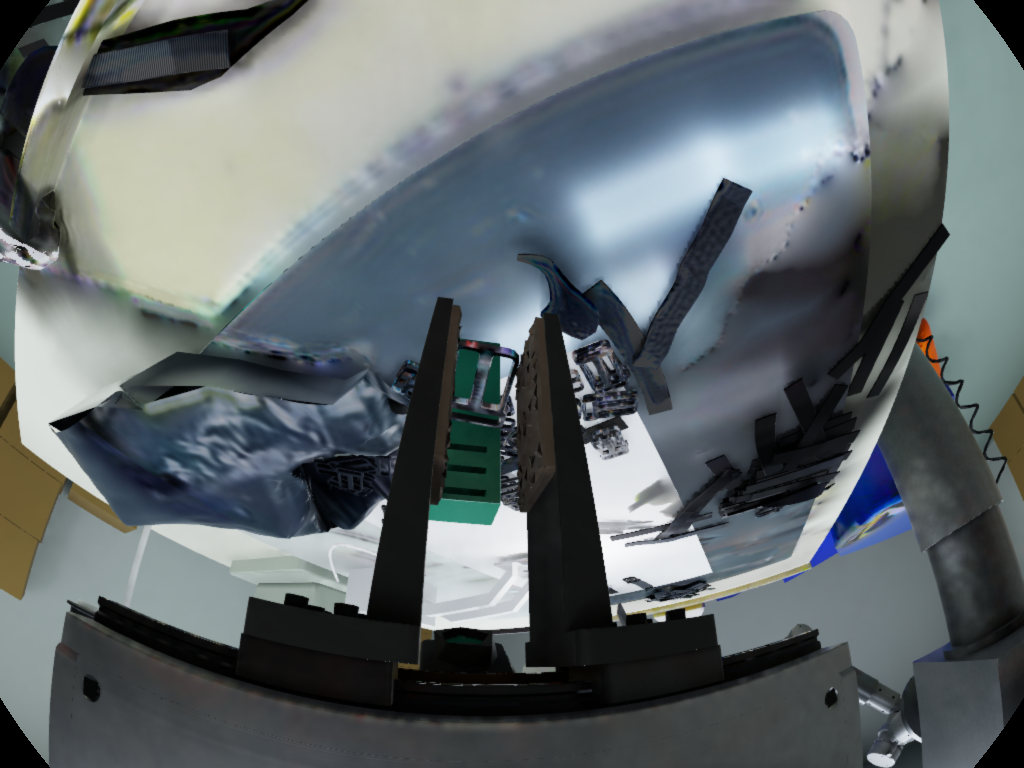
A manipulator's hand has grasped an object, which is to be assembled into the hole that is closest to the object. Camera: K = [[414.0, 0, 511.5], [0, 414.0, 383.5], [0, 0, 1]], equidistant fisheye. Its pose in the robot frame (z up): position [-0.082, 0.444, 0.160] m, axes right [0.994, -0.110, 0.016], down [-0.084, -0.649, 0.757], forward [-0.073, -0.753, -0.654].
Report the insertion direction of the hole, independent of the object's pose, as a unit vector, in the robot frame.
[-0.30, -0.95, 0.00]
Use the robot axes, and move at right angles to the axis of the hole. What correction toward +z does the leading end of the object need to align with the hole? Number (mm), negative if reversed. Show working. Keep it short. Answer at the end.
Move to the right ≈ -0.8 mm, along [0.95, -0.30, 0.12]
Move further from the camera ≈ -0.3 mm, along [0.11, -0.04, -0.99]
z: -0.8 × 0.12 + -0.3 × -0.99 = 0.2 mm
=> 0.2
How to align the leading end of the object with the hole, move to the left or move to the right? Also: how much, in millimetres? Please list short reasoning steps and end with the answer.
Leading end at [471, 421], hole at [459, 468]
Gap along the axis ≈ 33.9 mm
Pushed straight in, it lands at [461, 468]
Its miss has a component of 2.1 px to the right
Scale that way ≈ 2.44 px/mm
Offset = 2.1 / 2.44 = 0.9 mm
=> left, 0.9 mm
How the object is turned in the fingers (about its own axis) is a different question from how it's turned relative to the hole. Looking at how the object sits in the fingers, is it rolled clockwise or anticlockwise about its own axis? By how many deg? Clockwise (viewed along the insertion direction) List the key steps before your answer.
Across its leading end, its midline runs from [441, 415] to [501, 426]
Square in the fingers, that would run from [440, 417] to [501, 424]
So it's rolled about 5° clockwise
=> clockwise, 5 degrees
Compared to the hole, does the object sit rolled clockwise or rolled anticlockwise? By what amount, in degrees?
clockwise, 5 degrees
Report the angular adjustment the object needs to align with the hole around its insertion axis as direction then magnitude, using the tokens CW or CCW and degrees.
CCW 5
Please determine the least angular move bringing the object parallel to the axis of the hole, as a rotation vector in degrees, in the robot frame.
[1, 0, 0]
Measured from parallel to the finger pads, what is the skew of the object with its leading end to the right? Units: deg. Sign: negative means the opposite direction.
0
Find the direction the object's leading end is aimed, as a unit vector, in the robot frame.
[-0.31, -0.95, 0.01]
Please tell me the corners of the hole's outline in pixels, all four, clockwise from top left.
[432, 462], [486, 467], [486, 474], [432, 469]
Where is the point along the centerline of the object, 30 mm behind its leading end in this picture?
[484, 360]
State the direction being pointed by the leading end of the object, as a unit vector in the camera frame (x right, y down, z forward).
[-0.20, 0.65, 0.73]
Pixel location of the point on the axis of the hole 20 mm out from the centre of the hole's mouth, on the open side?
[464, 442]
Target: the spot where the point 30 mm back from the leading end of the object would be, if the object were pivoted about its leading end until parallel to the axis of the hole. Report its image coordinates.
[484, 361]
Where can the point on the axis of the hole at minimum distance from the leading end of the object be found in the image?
[468, 421]
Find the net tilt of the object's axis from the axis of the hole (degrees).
1 degree
